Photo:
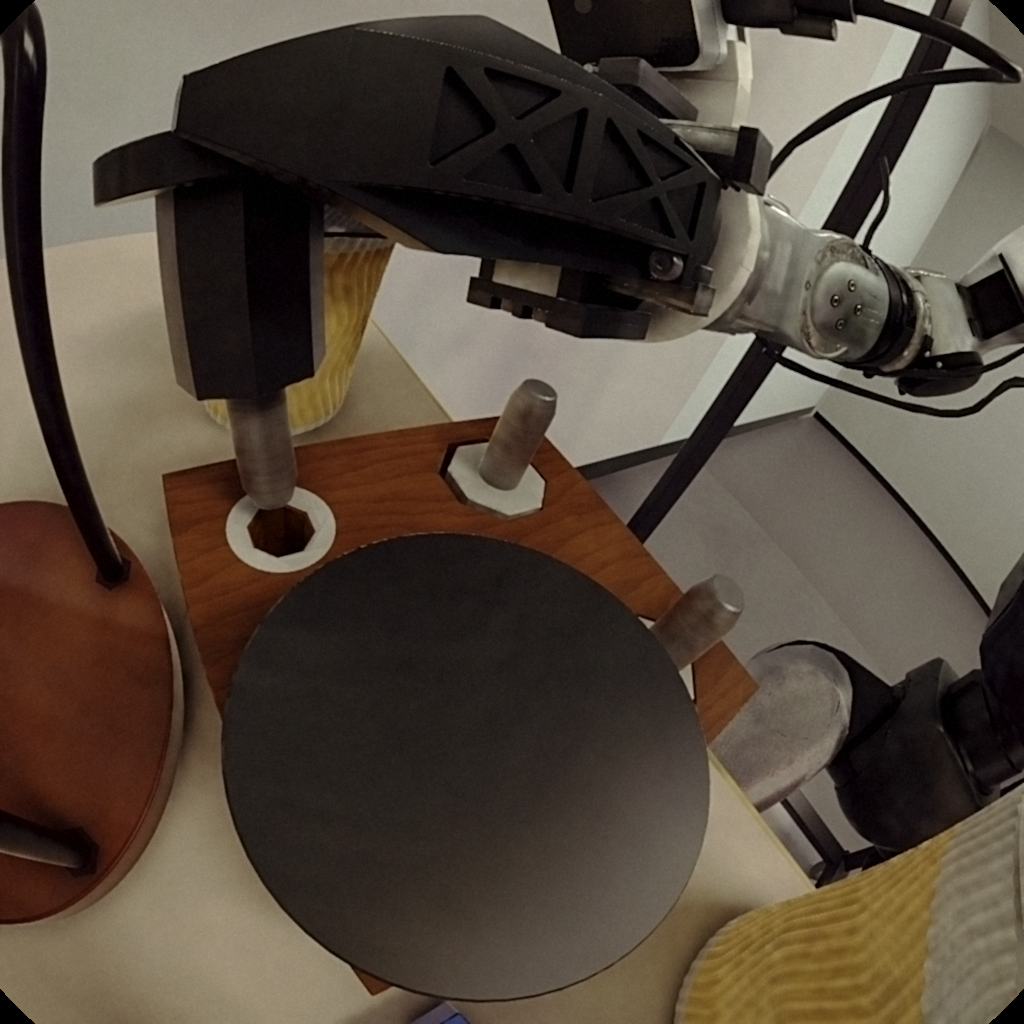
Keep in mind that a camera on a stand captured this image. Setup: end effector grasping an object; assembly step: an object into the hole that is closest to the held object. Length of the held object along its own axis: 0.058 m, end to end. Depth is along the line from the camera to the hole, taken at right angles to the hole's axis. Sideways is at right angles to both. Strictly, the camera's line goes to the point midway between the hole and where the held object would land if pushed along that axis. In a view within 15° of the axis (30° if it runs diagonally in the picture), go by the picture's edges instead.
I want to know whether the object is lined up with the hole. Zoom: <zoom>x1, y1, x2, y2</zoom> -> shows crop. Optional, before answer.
<zoom>110, 270, 460, 620</zoom>
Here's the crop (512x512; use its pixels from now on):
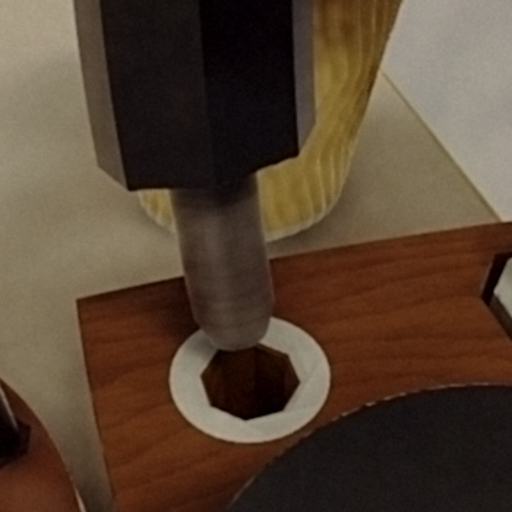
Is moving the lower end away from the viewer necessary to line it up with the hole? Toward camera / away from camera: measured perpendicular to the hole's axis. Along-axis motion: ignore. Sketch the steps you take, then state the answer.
Lower end at (239, 333), hole at (249, 374)
Gap along the axis ≈ 3.9 mm
Pushed straight in, it lands at (240, 355)
Its miss has a component of 19.1 px away from the viewer
Scale that way ≈ 6.18 px/mm
Offset = 19.1 / 6.18 = 3.1 mm
Answer: No
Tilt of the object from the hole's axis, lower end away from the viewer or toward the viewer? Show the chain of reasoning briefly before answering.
If it were straight, the object would be seen about 44° from end-on
It's seen about 55° from end-on
Its back end leans 55 - 44 = 11° away from the viewer, so its lower end points toward the viewer
Answer: Toward
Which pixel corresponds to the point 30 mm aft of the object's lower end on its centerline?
(201, 89)
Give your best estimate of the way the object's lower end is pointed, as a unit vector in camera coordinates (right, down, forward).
[-0.12, 0.79, 0.61]
